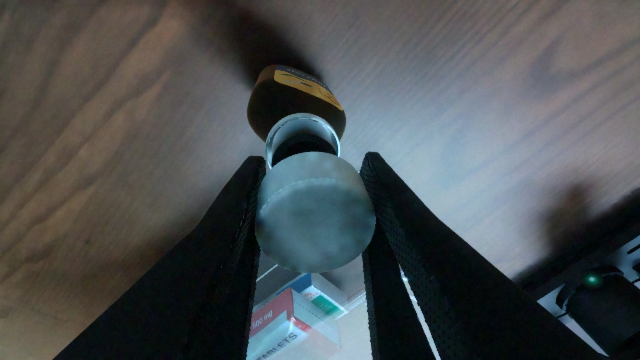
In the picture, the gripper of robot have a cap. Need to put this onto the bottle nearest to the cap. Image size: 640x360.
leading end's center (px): (312, 200)
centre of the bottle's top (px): (305, 166)
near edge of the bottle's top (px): (300, 134)
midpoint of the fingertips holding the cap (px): (312, 168)
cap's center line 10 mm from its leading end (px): (315, 222)
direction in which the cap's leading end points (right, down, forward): [-0.10, -0.49, 0.87]
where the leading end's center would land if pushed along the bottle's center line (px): (305, 160)
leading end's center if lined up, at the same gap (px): (311, 207)
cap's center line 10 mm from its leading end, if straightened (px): (315, 221)
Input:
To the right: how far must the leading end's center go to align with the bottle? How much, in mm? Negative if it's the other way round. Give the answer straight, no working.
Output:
-0.5
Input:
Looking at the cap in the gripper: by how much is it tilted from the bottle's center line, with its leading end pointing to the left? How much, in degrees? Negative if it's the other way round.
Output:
-1
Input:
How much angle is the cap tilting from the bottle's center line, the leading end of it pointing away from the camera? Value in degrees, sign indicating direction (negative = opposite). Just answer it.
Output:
0
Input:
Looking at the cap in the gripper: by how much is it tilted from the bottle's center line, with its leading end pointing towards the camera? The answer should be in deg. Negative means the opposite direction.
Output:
0
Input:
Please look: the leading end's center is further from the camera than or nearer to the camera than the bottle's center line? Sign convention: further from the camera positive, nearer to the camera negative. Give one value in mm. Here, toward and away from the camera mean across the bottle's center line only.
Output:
-2.4
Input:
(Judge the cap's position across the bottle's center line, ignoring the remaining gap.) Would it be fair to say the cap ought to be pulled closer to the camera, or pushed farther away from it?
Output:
pushed
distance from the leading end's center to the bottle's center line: 2.4 mm
